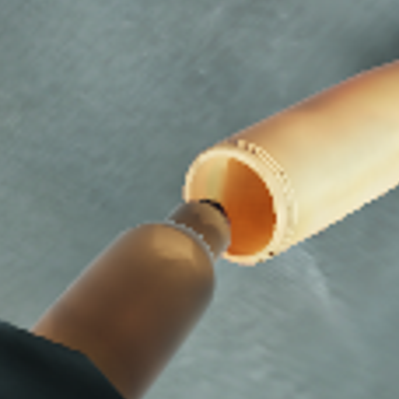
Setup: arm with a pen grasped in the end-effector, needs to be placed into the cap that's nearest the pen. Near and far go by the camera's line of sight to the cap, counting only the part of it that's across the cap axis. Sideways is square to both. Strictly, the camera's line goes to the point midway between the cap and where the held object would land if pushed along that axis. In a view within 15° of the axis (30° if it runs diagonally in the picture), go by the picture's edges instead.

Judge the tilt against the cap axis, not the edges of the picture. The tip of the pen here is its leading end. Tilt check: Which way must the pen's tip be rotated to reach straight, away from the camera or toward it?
The tip must be rotated 8° toward the camera.
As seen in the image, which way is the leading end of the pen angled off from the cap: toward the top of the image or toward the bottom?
top
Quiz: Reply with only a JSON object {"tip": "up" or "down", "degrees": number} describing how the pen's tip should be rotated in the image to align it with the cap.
{"tip": "down", "degrees": 13}
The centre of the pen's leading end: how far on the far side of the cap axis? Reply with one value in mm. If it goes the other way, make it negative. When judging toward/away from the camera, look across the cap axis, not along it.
-5.5
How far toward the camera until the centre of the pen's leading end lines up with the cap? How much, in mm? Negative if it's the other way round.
-5.5
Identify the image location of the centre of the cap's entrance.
(232, 206)
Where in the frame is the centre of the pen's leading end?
(218, 207)
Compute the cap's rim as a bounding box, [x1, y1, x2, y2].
[189, 155, 276, 257]
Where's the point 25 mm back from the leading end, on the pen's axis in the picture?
(111, 335)
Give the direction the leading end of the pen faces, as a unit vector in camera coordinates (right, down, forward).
[0.43, -0.47, 0.77]
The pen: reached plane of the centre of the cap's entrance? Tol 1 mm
no
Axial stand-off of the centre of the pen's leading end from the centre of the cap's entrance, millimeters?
7.9 mm
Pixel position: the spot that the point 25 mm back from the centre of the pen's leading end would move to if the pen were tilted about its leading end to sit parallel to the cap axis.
(51, 296)
